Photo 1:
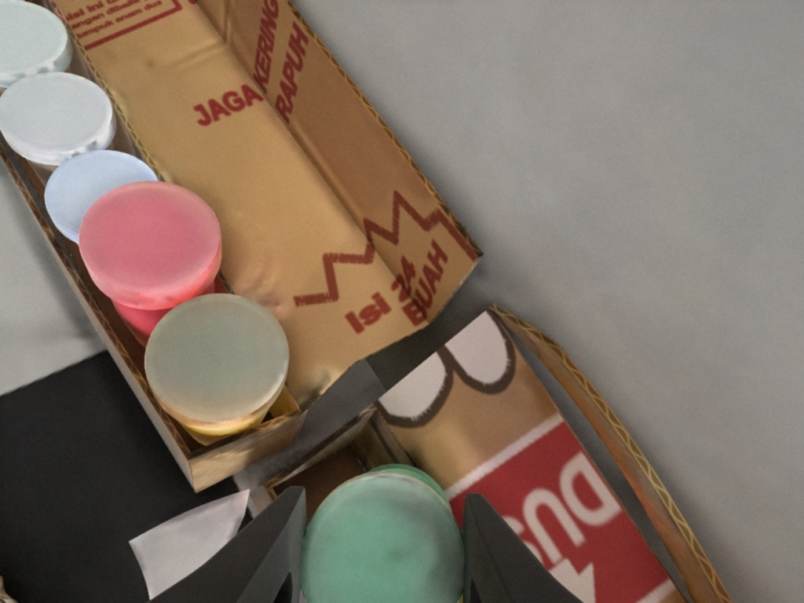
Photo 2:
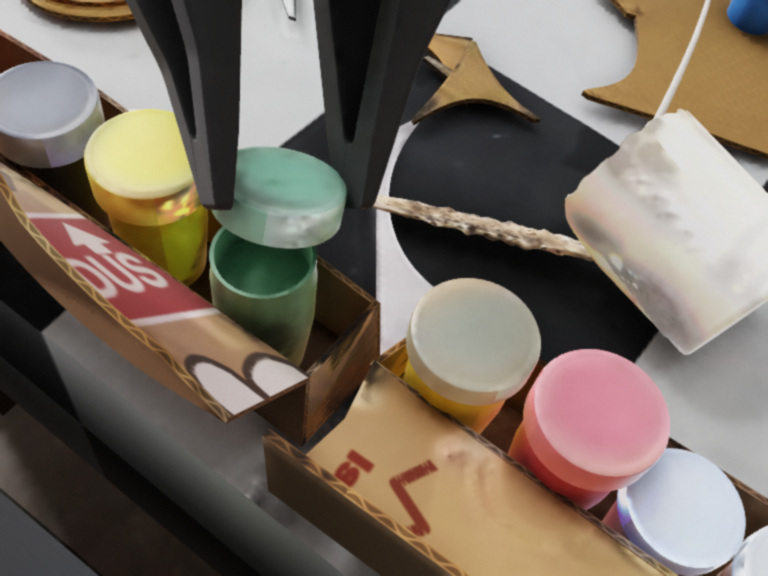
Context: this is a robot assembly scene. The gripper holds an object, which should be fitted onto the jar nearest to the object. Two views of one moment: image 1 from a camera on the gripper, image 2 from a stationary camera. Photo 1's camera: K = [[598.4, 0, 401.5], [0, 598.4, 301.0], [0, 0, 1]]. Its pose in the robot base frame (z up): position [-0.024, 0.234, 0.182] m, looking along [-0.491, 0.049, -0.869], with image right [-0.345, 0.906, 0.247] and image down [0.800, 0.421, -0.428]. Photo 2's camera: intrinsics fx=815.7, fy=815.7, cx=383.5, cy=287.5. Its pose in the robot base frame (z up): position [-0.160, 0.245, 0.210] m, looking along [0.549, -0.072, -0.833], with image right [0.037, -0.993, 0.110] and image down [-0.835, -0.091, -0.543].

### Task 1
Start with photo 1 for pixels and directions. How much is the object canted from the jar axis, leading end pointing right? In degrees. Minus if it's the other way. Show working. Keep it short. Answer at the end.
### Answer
Leading end at (383, 551)
10 mm back along its center line: (382, 565)
If it were straight, that would be at (395, 548)
The difference has a component of 12.0 px left
At about 5.43 px/mm, that's 12.0 / 5.43 = 2.2 mm
Its back end leans asin(2.2 / 10) = 13° that way, so its leading end points right
Final answer: 13
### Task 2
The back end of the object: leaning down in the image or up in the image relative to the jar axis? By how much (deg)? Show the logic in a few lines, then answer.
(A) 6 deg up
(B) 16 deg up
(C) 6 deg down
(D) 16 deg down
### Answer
Leading end at (383, 551)
10 mm back along its center line: (382, 565)
If it were straight, that would be at (395, 548)
The difference has a component of 17.2 px down in the image
At about 6.05 px/mm, that's 17.2 / 6.05 = 2.8 mm
Its back end leans asin(2.8 / 10) = 16° that way, so its leading end points up in the image
Final answer: D
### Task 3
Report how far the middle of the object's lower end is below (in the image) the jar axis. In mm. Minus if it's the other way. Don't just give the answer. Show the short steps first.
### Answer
Leading end at (383, 551), jar at (397, 524)
Gap along the axis ≈ 7.5 mm
Pushed straight on, it lands at (375, 554)
Its miss has a component of 30.4 px down in the image
Scale that way ≈ 5.13 px/mm
Offset = 30.4 / 5.13 = 5.9 mm
Final answer: 5.9
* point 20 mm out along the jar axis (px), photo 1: (423, 512)
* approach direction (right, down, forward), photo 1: [-0.25, 0.43, 0.87]
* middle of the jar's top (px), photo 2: (263, 253)
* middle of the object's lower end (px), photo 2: (276, 211)
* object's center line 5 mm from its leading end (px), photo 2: (279, 192)
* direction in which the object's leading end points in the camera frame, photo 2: [-0.22, 0.78, 0.58]
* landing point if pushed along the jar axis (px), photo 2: (276, 230)
